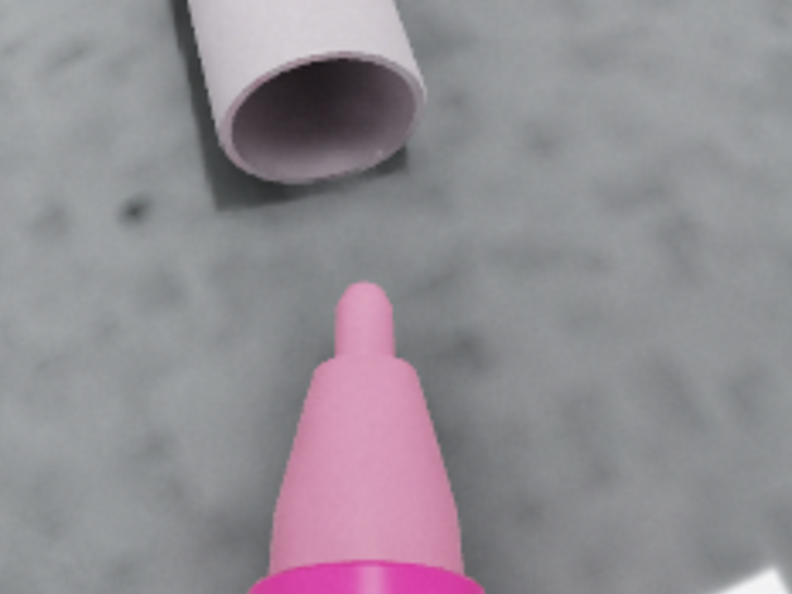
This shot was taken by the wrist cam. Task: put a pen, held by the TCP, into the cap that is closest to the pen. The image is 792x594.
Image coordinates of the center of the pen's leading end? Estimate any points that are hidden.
(364, 291)
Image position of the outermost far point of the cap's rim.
(338, 173)
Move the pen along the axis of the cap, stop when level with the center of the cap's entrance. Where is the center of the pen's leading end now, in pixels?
(321, 136)
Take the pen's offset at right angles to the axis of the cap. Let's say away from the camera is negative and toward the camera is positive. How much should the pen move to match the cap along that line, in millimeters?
+1.8 mm
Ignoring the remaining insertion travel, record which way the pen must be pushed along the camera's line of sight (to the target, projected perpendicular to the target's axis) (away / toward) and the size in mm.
Toward, 1.8 mm
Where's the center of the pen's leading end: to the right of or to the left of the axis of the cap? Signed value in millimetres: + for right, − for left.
-0.5
